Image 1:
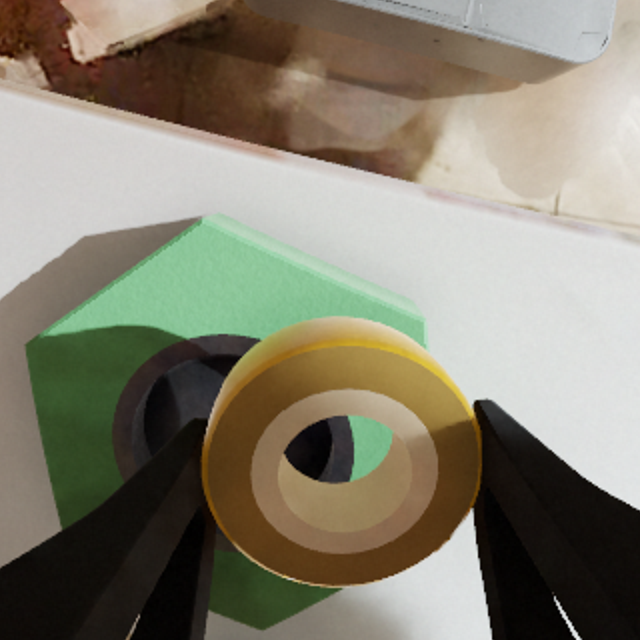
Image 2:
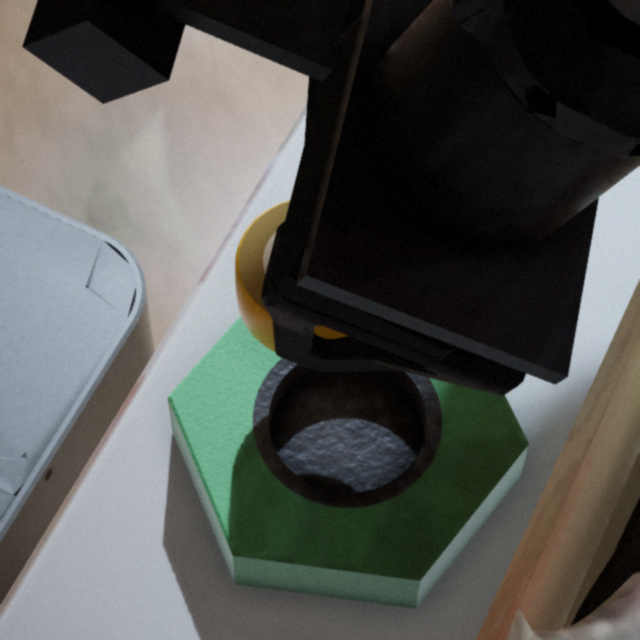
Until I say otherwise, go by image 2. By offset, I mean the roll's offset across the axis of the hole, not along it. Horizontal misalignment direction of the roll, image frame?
left
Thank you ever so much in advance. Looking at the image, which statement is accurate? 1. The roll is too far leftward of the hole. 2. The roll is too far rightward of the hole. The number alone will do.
1
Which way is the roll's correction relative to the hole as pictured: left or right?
Right
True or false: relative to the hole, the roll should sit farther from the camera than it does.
False
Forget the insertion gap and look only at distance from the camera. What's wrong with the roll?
Too far from the camera.
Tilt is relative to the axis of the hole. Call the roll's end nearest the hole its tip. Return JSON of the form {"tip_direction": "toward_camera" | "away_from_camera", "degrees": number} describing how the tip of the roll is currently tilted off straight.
{"tip_direction": "toward_camera", "degrees": 3}
